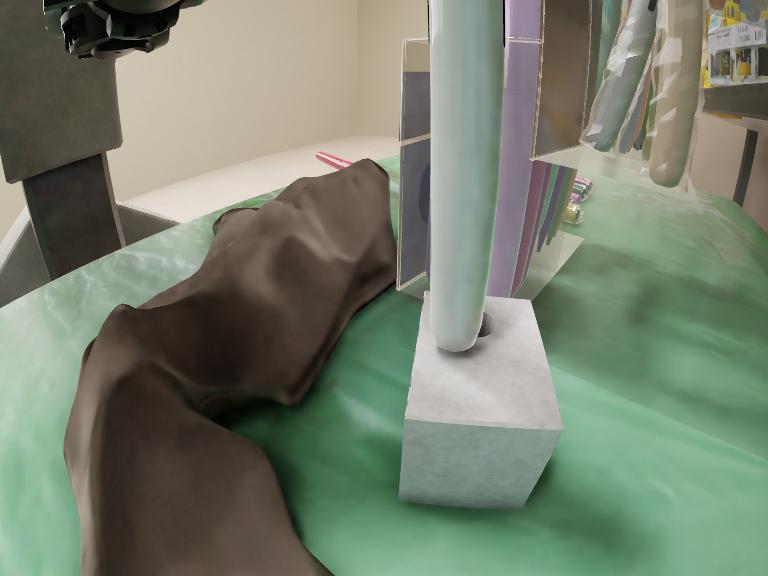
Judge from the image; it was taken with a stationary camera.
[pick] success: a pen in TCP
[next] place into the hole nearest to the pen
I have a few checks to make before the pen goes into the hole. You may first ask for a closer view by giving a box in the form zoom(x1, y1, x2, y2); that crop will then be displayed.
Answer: zoom(290, 140, 590, 440)
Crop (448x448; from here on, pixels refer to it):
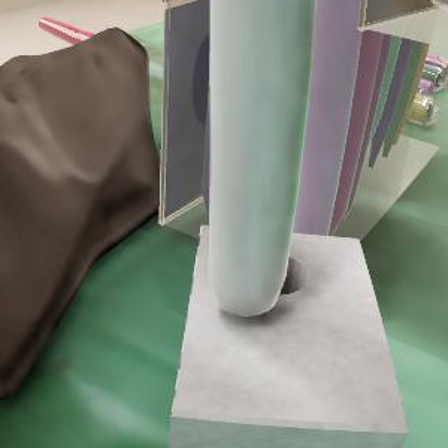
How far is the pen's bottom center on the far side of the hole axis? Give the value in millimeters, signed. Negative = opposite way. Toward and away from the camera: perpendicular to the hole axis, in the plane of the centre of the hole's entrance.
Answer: -10.8
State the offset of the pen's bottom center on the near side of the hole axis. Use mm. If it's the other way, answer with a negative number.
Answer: 10.8
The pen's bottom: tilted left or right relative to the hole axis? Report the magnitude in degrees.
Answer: Right, 1.9°
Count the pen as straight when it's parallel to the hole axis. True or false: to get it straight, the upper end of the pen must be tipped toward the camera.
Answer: False
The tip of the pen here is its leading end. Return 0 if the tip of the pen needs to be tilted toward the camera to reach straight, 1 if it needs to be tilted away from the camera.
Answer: 0
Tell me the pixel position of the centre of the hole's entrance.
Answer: [270, 272]
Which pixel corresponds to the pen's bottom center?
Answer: [244, 302]
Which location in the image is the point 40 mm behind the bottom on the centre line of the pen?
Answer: [262, 19]
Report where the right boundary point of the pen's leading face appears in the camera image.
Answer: [276, 306]
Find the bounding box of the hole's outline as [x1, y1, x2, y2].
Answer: [232, 251, 307, 295]
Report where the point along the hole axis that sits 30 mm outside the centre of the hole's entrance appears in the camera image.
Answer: [294, 90]
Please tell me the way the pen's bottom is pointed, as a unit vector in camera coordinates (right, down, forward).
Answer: [0.03, 0.85, 0.52]
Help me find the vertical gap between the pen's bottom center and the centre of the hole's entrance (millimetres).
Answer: 1.4 mm
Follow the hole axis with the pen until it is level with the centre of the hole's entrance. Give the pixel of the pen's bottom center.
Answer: [243, 310]
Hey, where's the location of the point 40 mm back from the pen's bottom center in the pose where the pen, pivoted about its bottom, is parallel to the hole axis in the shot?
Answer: [275, 18]
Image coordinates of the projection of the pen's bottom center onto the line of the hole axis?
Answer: [271, 264]
